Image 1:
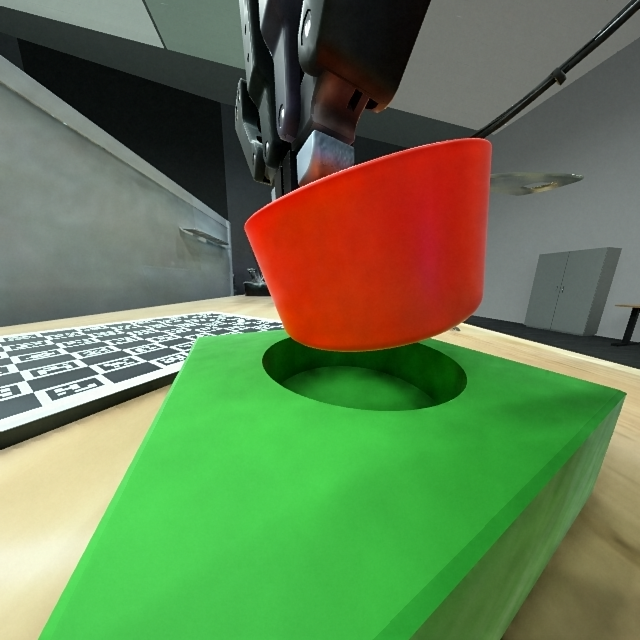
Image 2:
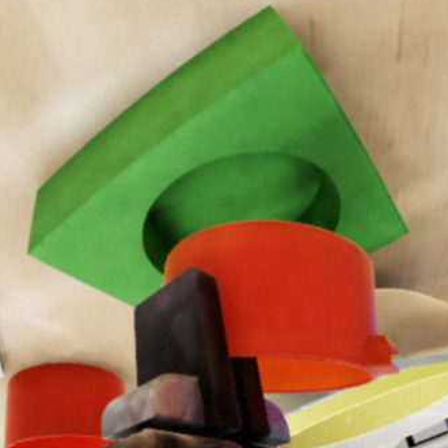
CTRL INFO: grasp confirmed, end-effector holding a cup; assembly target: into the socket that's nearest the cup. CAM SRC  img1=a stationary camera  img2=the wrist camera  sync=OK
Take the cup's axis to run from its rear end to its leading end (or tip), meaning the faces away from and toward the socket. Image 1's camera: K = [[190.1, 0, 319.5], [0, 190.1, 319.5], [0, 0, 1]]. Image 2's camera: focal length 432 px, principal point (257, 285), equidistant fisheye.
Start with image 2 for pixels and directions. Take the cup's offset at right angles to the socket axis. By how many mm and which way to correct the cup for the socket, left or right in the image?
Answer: 4.4 mm left
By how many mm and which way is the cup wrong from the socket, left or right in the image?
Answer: 4.4 mm right
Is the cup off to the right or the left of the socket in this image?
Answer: The right
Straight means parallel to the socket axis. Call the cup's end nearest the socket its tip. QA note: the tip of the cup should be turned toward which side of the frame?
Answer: Left
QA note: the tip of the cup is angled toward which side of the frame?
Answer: Right
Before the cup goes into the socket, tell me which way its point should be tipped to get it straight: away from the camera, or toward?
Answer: Away
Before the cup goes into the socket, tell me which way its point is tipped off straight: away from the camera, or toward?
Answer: Toward
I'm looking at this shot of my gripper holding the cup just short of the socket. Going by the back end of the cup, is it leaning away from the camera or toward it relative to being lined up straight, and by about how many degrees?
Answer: Away from the camera, 10°
